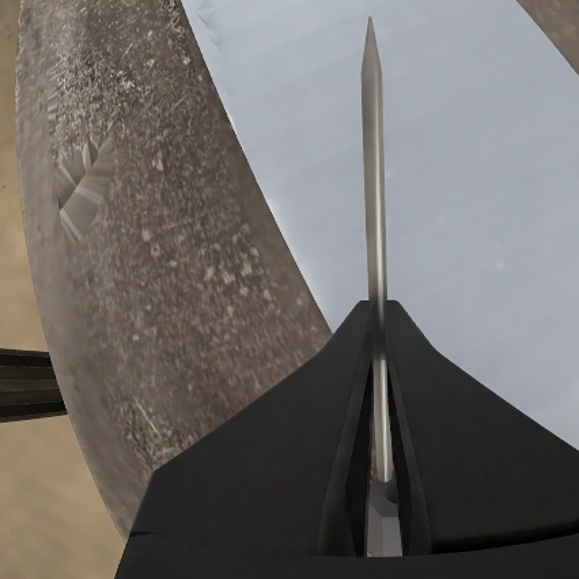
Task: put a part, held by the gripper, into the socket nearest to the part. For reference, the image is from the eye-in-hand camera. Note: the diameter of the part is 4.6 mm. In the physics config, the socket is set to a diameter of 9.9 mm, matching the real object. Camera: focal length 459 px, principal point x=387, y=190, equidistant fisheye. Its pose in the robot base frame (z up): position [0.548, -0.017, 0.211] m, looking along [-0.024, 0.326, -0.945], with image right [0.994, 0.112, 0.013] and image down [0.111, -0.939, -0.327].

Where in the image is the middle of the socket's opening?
x=400, y=492

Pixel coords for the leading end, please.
x=384, y=478

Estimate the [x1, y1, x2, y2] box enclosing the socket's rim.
[384, 481, 415, 504]

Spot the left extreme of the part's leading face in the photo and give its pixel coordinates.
x=377, y=478

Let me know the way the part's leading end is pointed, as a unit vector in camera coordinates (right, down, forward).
[0.02, 0.97, 0.26]

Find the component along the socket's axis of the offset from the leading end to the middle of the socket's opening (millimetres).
4.7

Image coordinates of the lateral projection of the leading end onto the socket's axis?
x=400, y=484

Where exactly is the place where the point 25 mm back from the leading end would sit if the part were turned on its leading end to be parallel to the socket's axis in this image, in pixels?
x=383, y=425

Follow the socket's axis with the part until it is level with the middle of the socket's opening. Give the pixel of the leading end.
x=385, y=486

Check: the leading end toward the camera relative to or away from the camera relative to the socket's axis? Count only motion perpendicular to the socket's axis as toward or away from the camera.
away

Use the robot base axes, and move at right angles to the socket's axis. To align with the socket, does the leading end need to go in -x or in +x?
+x

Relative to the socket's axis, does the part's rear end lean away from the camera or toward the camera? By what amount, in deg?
0 degrees

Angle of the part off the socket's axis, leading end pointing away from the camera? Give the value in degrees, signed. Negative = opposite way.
0

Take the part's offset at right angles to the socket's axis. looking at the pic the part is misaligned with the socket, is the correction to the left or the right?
to the right

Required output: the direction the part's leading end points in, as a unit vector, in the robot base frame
[0.12, -0.82, -0.56]

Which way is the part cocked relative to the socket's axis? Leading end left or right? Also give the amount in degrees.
1 degree right
